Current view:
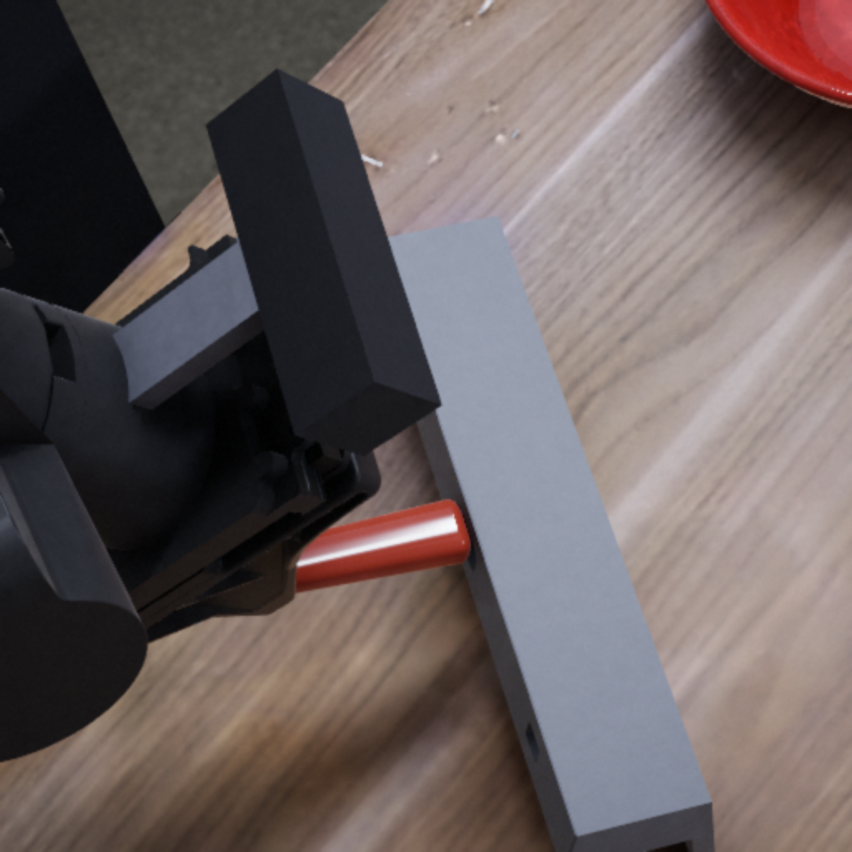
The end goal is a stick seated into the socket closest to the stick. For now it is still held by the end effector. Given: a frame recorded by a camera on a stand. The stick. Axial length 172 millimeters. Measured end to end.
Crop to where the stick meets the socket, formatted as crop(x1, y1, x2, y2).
crop(290, 390, 540, 640)
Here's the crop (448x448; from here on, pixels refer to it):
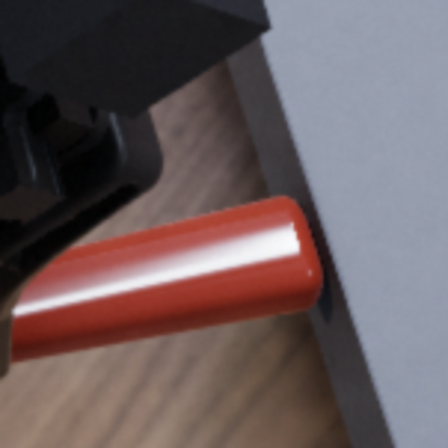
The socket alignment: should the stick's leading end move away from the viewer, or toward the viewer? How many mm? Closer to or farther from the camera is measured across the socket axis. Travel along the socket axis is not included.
Hard to tell from this view: probably between 9 mm away and 20 mm away. I'd look again from closer, or from another side.
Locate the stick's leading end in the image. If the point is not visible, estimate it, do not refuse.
[313, 248]
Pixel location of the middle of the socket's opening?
[314, 264]
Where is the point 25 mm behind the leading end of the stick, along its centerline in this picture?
[177, 278]
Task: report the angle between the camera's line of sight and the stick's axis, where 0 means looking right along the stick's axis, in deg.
78.1°
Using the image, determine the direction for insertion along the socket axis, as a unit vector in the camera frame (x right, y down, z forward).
[0.96, -0.20, 0.19]
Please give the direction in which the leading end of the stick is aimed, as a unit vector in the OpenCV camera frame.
[0.96, -0.20, 0.20]
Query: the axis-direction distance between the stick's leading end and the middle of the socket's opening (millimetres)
2 mm
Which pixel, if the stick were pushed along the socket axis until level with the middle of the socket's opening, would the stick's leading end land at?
[322, 246]
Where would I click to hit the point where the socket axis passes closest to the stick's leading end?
[304, 266]
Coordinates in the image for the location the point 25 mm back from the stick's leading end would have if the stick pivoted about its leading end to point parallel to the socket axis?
[177, 278]
